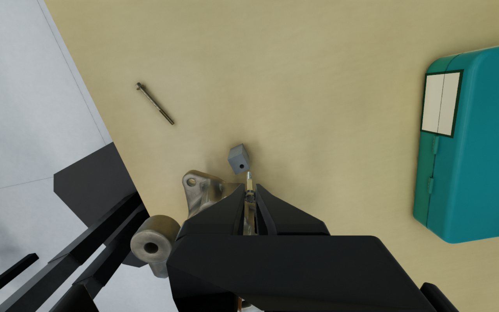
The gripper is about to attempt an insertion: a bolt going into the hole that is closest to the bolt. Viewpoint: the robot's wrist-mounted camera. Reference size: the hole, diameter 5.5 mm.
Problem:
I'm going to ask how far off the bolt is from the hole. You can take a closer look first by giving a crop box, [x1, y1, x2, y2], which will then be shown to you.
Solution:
[200, 120, 300, 220]
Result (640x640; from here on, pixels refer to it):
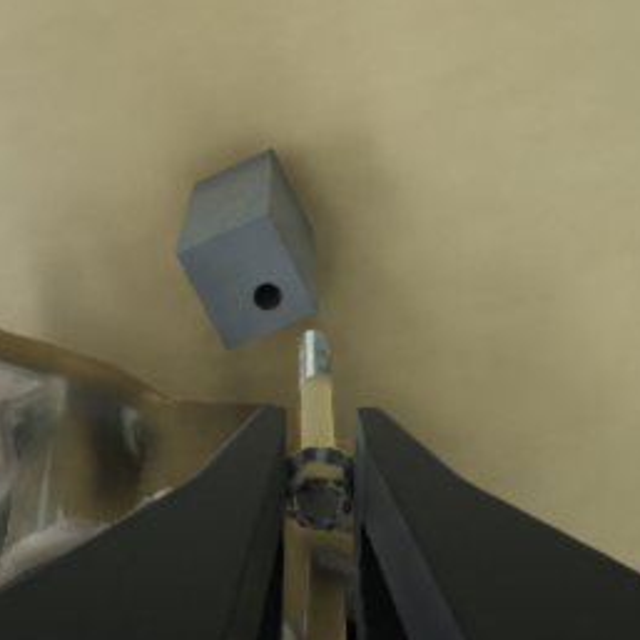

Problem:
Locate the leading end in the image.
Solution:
(314, 341)

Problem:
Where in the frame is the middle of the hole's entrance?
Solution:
(267, 296)

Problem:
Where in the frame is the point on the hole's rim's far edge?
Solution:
(267, 310)

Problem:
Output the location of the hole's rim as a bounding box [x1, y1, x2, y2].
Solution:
[253, 283, 282, 310]

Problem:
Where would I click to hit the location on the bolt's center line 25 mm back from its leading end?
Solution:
(316, 391)

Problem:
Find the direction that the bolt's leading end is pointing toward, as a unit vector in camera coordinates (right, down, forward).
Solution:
[-0.01, -0.21, 0.98]

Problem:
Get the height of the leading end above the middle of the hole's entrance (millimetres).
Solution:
27.1

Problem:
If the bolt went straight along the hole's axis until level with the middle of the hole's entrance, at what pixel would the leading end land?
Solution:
(312, 284)

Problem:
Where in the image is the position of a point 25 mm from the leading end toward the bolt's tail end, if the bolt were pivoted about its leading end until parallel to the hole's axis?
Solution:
(316, 409)

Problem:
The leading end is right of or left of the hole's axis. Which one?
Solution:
right

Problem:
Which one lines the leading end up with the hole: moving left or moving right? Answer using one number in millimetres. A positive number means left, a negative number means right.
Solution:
8.5

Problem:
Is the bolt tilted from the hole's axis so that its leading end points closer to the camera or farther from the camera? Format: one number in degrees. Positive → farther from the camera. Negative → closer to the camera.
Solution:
7

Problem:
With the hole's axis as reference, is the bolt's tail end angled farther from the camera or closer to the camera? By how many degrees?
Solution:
7° closer

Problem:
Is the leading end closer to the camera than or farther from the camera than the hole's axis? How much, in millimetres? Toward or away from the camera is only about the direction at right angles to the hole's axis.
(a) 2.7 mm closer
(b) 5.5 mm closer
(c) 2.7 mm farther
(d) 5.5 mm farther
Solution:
a

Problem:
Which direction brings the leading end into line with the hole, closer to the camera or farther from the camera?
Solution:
farther

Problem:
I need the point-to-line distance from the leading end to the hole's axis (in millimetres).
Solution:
8.9
